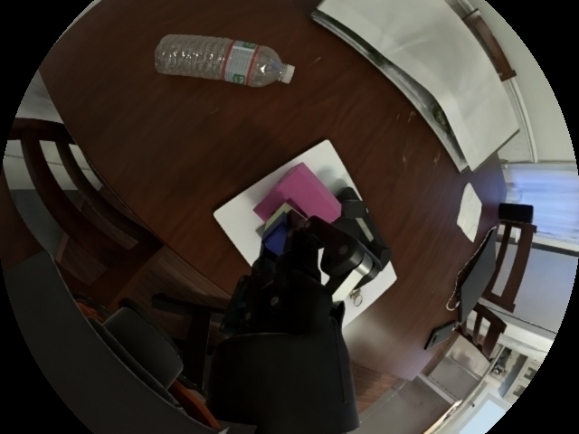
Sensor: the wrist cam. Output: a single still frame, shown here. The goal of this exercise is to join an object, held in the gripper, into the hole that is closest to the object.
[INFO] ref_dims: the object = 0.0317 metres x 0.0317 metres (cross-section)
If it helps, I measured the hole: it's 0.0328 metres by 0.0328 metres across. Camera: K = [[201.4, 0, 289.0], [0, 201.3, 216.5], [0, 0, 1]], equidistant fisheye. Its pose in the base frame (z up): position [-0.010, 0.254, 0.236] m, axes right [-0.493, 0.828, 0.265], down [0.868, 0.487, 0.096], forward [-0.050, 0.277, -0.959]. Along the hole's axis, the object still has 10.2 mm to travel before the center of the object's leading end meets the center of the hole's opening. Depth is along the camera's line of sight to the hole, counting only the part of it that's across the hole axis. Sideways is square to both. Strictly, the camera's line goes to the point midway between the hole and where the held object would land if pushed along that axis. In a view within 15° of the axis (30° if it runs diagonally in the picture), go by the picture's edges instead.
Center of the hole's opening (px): (290, 216)
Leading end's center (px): (287, 220)
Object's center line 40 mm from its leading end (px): (284, 243)
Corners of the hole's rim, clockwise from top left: (270, 214), (289, 197), (310, 218), (290, 233)
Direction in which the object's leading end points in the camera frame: [0.06, -0.49, 0.87]
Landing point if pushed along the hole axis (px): (289, 216)
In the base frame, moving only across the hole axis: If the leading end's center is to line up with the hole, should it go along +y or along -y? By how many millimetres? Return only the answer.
0 mm
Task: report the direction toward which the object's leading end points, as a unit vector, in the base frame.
[-0.50, 0.05, -0.87]
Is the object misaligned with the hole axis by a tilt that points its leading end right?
No
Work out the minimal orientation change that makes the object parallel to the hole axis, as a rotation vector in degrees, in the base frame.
[9, 5, -5]
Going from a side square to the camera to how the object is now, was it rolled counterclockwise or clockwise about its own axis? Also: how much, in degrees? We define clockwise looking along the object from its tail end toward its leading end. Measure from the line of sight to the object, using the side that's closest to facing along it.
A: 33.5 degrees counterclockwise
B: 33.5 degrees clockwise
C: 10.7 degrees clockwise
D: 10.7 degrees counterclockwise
B
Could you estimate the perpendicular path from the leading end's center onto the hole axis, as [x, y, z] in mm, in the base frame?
[-0.4, 0.2, 0.3]
